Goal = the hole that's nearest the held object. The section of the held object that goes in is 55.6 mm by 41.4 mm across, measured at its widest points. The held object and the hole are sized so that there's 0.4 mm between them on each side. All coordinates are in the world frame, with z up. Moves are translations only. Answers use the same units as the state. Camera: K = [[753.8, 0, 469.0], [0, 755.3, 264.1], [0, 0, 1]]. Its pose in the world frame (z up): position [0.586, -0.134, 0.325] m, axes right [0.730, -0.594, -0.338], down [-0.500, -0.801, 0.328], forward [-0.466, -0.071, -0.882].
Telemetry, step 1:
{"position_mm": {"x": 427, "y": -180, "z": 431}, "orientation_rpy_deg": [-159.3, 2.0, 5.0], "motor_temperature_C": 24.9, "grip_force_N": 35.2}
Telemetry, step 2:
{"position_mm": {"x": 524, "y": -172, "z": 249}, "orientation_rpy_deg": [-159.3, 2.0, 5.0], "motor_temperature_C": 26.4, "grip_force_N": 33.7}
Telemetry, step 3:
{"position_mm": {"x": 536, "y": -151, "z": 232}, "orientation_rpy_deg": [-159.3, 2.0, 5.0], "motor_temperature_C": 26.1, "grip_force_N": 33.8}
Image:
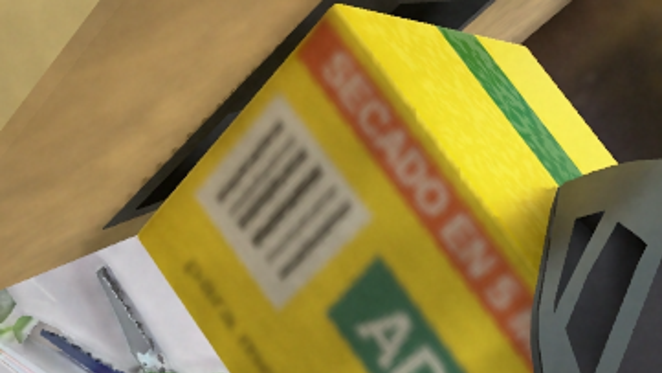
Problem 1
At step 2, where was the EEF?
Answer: {"x": 524, "y": -172, "z": 249}
